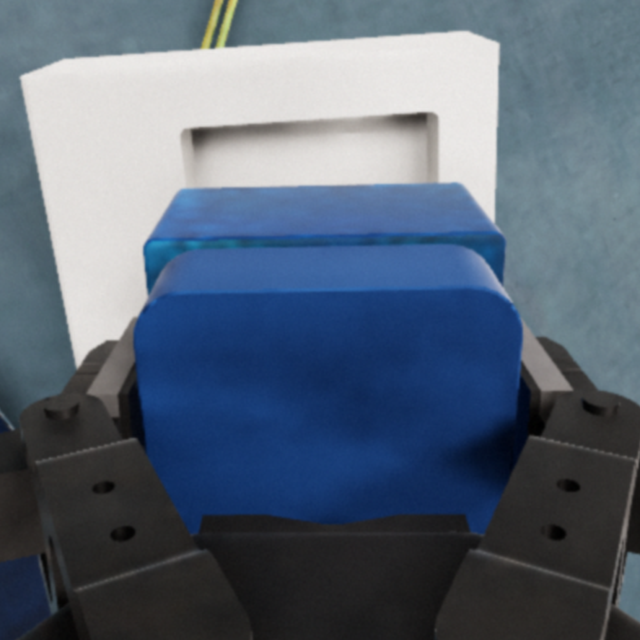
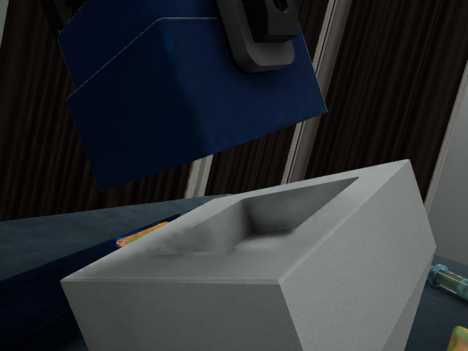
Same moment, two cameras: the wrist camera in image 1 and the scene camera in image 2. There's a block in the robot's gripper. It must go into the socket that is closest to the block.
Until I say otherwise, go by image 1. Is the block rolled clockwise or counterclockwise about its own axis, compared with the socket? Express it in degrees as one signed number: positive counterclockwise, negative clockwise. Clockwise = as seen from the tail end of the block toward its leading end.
-2
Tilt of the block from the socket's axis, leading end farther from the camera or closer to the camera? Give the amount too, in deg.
Farther, 1°
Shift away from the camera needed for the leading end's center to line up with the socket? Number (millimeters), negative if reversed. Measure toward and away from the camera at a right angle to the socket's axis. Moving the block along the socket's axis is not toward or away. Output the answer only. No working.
-9
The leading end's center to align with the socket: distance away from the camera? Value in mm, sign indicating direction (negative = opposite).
-9
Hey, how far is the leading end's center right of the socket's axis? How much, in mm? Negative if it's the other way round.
0
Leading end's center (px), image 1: (322,319)
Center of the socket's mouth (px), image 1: (315,242)
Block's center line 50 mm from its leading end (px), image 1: (327,444)
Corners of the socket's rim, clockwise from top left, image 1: (178,128), (438,111), (439,344), (207,358)
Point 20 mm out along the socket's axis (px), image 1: (317,271)
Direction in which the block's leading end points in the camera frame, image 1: [0.01, -0.34, 0.94]
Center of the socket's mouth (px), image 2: (253,215)
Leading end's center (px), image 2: (214,152)
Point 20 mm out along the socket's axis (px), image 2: (235,166)
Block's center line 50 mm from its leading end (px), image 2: (166,17)
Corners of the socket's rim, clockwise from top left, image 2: (143,256), (242,198), (361,176), (272,247)
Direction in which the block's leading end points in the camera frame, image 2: [0.33, 0.94, 0.08]
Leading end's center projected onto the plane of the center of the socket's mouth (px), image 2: (240,224)
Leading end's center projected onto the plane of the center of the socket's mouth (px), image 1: (319,273)
